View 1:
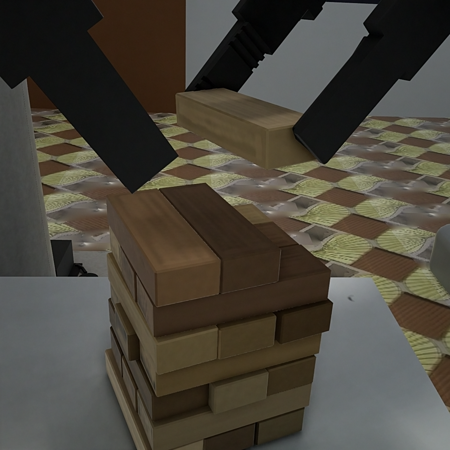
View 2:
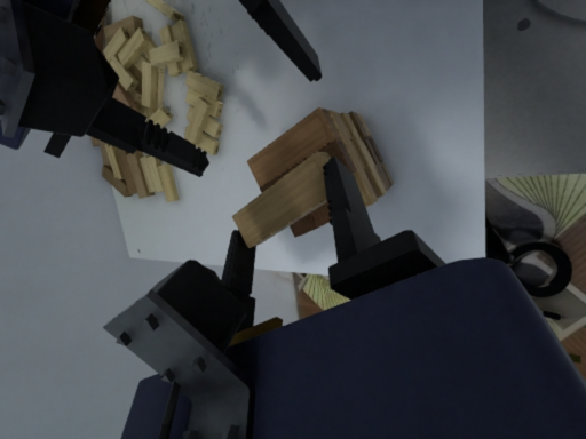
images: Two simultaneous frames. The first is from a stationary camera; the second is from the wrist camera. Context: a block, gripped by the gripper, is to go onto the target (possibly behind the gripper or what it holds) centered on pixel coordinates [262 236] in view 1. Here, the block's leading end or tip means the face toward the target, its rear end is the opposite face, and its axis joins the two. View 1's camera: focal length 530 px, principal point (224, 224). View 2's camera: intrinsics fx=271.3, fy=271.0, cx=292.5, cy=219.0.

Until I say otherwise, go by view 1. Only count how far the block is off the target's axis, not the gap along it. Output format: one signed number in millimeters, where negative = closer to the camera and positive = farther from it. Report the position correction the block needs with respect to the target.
2.7
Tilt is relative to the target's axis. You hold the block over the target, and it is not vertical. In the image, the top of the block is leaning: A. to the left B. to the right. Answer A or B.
A
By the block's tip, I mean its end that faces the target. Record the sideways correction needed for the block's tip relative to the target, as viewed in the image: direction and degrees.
Left, 3°
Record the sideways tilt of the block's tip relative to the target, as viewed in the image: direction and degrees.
Right, 3°
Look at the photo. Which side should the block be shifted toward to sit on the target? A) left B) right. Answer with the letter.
B
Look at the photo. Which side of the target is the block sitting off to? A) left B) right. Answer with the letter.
A
